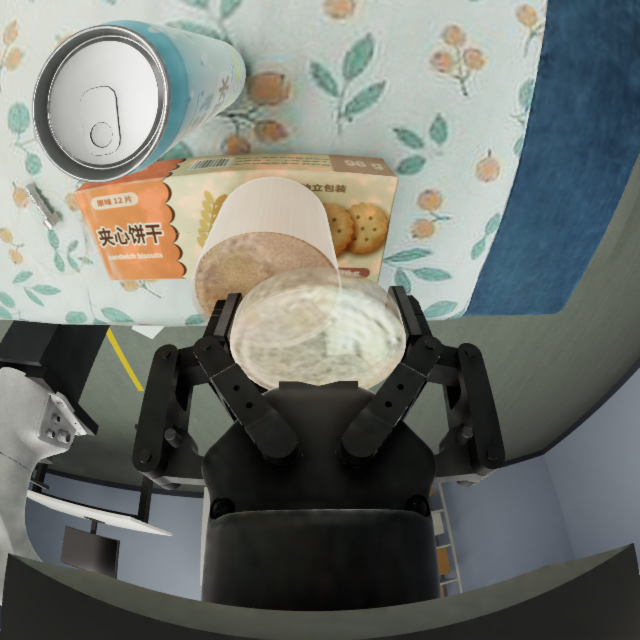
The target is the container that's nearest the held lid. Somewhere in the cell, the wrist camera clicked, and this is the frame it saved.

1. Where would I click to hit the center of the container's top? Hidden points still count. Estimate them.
[265, 295]

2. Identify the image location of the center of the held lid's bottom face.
[317, 336]

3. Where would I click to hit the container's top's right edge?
[338, 295]

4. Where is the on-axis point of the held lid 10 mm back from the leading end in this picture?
[318, 352]

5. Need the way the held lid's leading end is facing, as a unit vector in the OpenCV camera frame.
[-0.01, -0.71, 0.70]

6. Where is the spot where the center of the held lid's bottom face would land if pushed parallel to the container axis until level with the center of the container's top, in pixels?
[315, 305]

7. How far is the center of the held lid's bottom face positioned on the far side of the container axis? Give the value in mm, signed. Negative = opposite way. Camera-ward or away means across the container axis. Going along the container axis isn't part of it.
7.3

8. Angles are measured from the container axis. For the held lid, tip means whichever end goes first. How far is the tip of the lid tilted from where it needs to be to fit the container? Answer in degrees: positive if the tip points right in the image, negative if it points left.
+3°

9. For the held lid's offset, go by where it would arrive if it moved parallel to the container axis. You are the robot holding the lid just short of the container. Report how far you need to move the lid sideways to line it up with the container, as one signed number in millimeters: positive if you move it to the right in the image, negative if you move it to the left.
-25.5 mm

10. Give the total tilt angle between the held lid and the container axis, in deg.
3°
